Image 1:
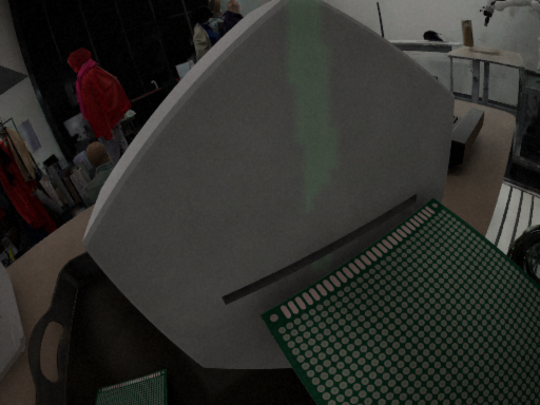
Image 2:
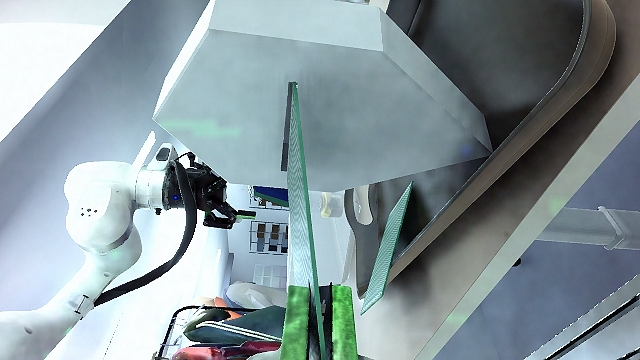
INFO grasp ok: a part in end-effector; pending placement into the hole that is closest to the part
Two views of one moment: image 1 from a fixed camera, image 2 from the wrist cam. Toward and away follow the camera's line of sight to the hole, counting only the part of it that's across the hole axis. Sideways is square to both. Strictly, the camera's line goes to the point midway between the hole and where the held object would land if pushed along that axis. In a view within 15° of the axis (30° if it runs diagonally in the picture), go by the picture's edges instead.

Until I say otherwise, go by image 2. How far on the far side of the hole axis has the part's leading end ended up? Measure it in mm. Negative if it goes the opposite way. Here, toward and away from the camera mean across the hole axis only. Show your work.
Image 2: leading end at x=290, y=136, hole at x=287, y=133
Image 1: leading end at x=364, y=250, hole at x=336, y=245
Let g be the gap along the axis, d the offset away from image 2's camera, and s the offset to the right in image 2
s ≈ 1.8 mm
In image 2 it looks 1.1 mm out along the axis: 0.79 g + 0.61 d = 1.1
In image 1 it looks -5.5 mm across the axis (down is positive): 0.9 d + 0.44 s = -5.5
Solving: g = 6.8 mm, d = -7.0 mm
Answer: -7.0
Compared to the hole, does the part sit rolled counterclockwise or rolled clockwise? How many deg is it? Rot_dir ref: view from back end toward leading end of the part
1° counterclockwise
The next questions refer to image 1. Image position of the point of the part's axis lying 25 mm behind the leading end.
x=416, y=302
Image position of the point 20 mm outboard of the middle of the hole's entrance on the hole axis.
x=373, y=283
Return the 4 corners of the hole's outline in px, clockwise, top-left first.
x=220, y=297, x=416, y=193, x=415, y=202, x=225, y=304
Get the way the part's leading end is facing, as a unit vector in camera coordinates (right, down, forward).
[-0.47, -0.54, 0.70]
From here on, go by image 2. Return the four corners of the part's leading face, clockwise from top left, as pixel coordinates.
x=292, y=81, x=296, y=81, x=289, y=176, x=286, y=176
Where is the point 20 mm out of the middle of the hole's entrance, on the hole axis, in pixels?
x=285, y=162
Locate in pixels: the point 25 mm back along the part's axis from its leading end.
x=293, y=173
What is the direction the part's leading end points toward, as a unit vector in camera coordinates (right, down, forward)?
[-0.11, -0.83, 0.54]
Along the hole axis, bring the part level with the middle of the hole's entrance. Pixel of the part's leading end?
x=291, y=126
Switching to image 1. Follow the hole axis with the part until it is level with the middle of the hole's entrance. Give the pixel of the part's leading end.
x=352, y=239
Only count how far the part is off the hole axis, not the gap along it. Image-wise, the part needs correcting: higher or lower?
Lower
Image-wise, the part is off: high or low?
High
